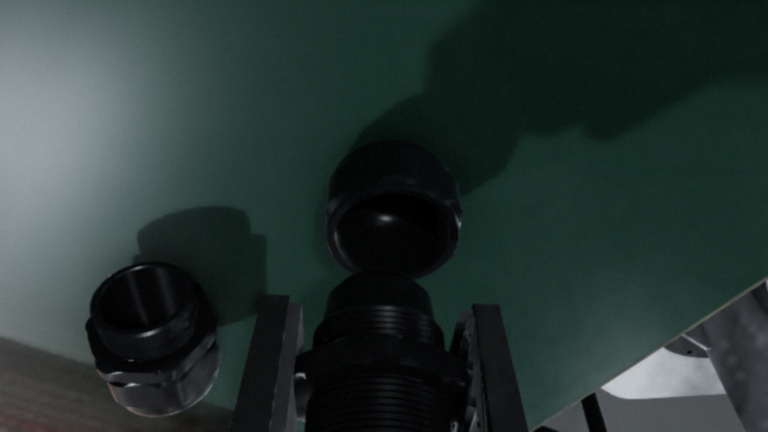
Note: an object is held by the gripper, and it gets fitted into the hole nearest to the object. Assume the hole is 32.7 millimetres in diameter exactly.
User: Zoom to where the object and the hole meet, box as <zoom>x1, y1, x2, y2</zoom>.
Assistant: <zoom>220, 12, 640, 432</zoom>
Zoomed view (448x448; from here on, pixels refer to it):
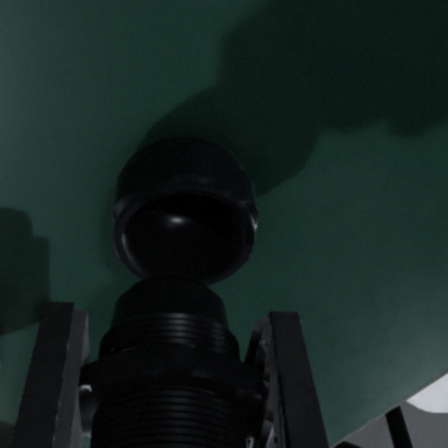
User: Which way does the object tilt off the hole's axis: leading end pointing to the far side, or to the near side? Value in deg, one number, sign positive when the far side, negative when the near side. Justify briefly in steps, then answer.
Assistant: Leading end at (169, 297)
30 mm back along its center line: (168, 412)
If it were straight, that would be at (170, 404)
The difference has a component of 8.8 px to the far side
At about 2.53 px/mm, that's 8.8 / 2.53 = 3.5 mm
Its rear end leans asin(3.5 / 30) = 7° that way, so its leading end points to the near side
Answer: -7
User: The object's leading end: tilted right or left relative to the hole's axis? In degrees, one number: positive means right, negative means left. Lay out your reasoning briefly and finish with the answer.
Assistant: Leading end at (169, 297)
30 mm back along its center line: (168, 412)
If it were straight, that would be at (170, 404)
The difference has a component of 2.6 px left
At about 4.65 px/mm, that's 2.6 / 4.65 = 0.6 mm
Its rear end leans asin(0.6 / 30) = 1° that way, so its leading end points right
Answer: 1
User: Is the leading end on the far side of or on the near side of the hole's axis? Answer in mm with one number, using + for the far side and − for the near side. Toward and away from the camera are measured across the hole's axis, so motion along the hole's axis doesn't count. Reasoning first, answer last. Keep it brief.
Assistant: Leading end at (169, 297), hole at (184, 242)
Gap along the axis ≈ 17.9 mm
Pushed straight in, it lands at (169, 246)
Its miss has a component of 3.9 px to the far side
Scale that way ≈ 2.67 px/mm
Offset = 3.9 / 2.67 = 1.5 mm
Answer: 1.5
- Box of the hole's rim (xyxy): [123, 195, 245, 283]
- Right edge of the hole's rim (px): (246, 240)
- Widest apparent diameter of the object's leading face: 91 px
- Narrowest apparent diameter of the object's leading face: 51 px
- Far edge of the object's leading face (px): (170, 321)
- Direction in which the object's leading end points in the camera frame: [0.00, -0.75, 0.66]
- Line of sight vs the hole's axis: 44 degrees
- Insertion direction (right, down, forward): [-0.01, -0.67, 0.74]
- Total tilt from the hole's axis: 7 degrees
